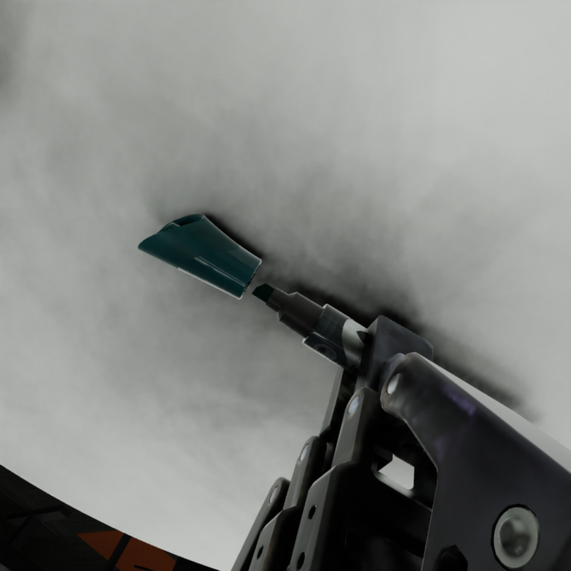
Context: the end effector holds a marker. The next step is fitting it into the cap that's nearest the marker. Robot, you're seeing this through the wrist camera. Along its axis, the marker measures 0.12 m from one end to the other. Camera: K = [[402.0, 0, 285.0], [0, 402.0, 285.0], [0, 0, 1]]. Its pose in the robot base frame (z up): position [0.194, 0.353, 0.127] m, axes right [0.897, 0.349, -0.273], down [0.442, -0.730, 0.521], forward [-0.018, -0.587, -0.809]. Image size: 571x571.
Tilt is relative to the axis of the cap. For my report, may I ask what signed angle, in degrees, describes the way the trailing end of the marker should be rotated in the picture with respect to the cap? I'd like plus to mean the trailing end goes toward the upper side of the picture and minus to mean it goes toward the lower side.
+2.8°
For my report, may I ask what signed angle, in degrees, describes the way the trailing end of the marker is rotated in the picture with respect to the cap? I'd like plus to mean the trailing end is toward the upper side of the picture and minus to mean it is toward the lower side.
-2.8°
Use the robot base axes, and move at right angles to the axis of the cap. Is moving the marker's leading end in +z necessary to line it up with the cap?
no
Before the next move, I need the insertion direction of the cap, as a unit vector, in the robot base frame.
[-1.00, 0.08, 0.02]
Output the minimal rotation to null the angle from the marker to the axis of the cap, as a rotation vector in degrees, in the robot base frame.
[0, 4, 0]
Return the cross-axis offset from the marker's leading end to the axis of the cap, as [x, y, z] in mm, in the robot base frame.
[-0.1, -0.2, -3.2]
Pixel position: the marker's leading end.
[255, 288]
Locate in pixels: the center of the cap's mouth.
[251, 280]
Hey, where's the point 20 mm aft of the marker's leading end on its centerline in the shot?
[303, 318]
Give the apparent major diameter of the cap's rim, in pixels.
38
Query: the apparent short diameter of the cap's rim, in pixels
1
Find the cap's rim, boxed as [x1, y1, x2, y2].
[241, 263, 260, 296]
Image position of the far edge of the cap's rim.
[251, 280]
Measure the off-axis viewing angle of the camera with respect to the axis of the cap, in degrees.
88.1
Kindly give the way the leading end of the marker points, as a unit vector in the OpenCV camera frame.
[-0.85, -0.53, 0.01]
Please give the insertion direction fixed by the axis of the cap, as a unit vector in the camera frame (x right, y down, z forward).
[-0.87, -0.49, -0.05]
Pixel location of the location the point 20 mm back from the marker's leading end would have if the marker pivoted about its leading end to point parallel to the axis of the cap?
[304, 315]
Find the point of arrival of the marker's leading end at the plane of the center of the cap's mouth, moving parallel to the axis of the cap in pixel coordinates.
[248, 284]
